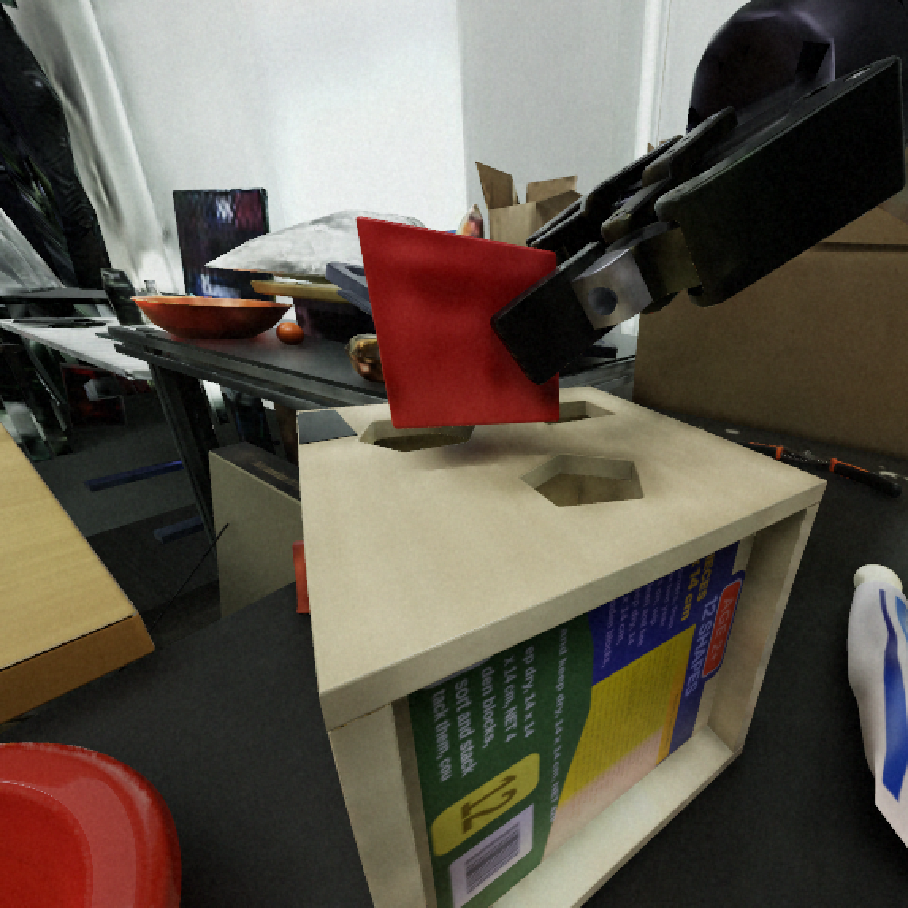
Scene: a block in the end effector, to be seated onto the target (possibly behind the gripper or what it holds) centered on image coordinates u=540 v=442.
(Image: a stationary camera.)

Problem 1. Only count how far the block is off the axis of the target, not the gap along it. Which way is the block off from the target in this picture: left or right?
left
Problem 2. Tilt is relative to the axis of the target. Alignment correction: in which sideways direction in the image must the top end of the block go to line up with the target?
Left
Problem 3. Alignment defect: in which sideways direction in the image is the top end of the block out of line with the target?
Right
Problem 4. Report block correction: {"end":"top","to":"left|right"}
{"end":"top","to":"left"}
